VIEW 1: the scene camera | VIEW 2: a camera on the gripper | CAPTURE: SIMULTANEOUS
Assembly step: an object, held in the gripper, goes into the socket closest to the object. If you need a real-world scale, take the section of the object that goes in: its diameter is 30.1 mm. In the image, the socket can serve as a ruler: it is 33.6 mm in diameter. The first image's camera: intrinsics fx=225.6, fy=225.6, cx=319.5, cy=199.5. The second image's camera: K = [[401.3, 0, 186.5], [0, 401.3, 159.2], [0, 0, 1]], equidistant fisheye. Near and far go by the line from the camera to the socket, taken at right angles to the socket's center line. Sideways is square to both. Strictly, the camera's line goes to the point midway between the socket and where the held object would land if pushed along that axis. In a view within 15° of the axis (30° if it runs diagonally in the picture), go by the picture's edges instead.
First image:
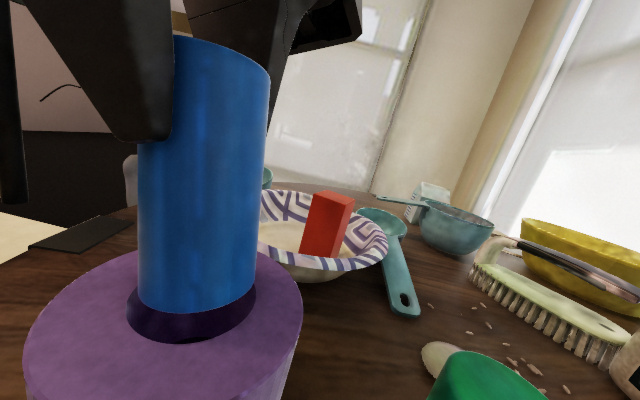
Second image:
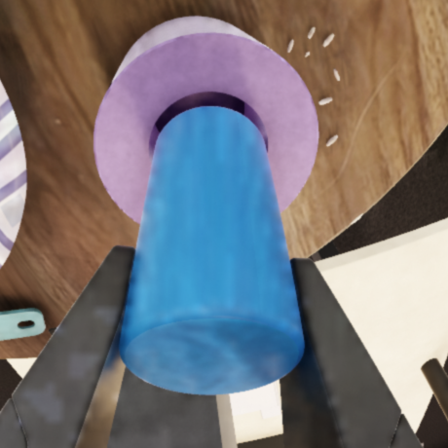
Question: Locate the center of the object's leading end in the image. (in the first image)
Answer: (202, 282)

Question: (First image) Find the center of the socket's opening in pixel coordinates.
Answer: (199, 293)

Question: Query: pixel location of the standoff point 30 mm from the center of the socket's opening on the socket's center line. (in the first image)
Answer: (211, 200)

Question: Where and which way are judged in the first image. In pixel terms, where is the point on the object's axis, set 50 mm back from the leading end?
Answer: (208, 106)

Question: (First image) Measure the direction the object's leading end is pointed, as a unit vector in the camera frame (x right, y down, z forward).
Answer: [-0.11, 0.98, 0.15]

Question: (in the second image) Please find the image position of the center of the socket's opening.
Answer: (209, 149)

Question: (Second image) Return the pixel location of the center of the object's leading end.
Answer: (210, 154)

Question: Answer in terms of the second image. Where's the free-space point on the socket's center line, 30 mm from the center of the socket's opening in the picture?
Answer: (223, 206)

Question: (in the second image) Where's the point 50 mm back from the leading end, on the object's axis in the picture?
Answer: (213, 313)

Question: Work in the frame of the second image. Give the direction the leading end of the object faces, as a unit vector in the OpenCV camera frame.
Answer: [0.03, -0.57, 0.82]

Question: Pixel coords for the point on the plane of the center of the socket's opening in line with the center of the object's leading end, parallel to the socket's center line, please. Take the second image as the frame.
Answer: (208, 148)

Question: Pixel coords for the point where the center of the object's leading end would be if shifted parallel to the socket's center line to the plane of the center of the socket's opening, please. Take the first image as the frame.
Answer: (200, 293)

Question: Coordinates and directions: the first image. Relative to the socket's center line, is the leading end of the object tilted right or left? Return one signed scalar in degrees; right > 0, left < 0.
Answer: +5

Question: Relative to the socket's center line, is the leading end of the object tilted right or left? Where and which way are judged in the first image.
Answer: Right

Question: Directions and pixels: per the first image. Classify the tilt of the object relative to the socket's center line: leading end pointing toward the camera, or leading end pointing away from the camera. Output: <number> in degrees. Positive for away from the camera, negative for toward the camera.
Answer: -10

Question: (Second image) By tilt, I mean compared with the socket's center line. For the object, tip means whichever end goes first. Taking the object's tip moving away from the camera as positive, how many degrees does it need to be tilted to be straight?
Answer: 8°

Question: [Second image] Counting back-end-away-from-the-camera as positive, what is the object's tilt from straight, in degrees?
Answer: 8 degrees
